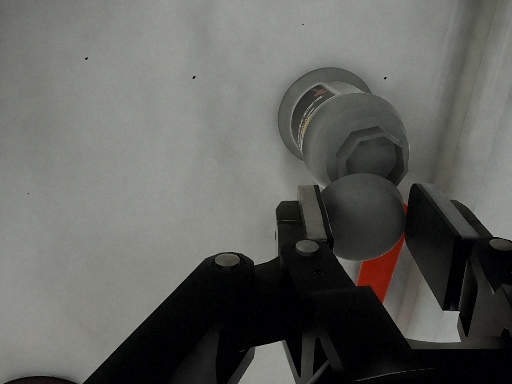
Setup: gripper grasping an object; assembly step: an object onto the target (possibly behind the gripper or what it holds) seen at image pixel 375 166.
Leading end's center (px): (357, 212)
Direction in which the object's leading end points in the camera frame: [-0.02, -0.54, 0.84]
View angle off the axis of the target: 27°
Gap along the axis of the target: 8.1 mm
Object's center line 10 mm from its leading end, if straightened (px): (367, 225)
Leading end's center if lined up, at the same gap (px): (383, 174)
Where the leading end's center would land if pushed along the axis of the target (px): (350, 202)
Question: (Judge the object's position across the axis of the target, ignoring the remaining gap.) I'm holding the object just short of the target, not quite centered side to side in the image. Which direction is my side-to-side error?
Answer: Leftward.
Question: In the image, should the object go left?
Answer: No
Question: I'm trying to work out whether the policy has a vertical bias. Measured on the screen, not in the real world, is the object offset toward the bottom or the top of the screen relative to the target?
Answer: Bottom
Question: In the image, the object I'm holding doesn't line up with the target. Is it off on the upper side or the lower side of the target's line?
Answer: lower
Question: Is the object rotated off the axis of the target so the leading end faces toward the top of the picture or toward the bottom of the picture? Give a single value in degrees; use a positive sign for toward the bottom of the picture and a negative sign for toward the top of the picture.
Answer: -10
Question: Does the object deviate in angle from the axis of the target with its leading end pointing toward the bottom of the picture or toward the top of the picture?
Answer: Up
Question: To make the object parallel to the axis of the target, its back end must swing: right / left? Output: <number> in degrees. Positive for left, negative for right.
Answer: -6
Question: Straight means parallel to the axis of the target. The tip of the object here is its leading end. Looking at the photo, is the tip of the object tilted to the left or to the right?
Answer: To the right.
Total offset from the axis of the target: 14.9 mm
